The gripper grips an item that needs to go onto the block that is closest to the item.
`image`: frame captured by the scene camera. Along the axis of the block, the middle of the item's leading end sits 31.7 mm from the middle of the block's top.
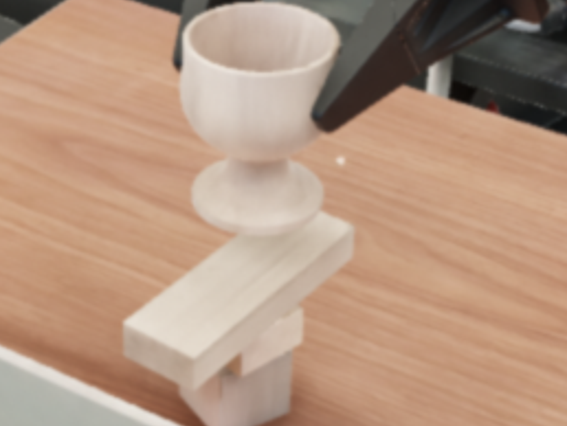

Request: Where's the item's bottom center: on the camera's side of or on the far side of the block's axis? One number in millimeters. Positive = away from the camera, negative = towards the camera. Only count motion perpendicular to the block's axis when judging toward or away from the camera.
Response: -4

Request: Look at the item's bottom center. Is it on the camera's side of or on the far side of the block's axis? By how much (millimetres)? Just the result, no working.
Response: 4 mm to the camera's side

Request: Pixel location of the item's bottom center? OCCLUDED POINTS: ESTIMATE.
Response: (257, 200)

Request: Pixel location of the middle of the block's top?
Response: (242, 271)

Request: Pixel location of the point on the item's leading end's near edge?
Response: (256, 237)

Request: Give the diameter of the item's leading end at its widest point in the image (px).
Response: 130

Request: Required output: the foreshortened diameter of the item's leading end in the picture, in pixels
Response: 71

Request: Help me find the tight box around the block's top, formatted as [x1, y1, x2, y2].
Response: [120, 195, 356, 357]

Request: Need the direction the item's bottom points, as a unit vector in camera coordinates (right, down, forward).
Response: [-0.01, 0.78, 0.62]

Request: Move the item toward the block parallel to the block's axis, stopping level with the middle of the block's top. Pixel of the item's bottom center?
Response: (255, 279)
